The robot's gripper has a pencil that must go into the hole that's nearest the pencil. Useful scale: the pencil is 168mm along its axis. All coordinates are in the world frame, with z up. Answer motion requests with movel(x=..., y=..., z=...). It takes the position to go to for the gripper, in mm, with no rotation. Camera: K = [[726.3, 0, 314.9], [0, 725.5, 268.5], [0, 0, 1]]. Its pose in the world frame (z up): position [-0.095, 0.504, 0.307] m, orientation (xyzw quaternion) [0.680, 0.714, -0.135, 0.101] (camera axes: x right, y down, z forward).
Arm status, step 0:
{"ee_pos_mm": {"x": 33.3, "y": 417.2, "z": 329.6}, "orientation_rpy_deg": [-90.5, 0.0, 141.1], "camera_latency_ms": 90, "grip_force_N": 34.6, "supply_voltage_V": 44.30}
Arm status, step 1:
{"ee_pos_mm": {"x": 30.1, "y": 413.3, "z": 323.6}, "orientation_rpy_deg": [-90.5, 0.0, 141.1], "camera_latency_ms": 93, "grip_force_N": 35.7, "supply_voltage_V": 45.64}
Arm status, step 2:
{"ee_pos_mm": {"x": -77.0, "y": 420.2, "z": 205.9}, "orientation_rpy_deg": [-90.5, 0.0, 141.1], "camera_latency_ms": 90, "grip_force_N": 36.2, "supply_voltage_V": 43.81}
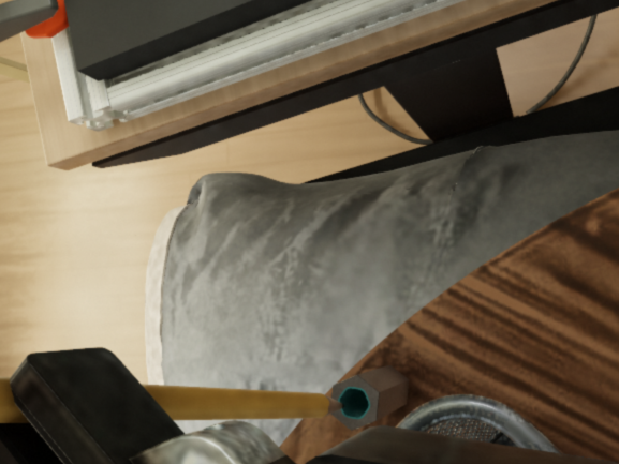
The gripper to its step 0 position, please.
movel(x=33.3, y=417.2, z=329.6)
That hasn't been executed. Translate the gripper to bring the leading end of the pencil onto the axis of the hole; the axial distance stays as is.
movel(x=-77.8, y=422.6, z=205.9)
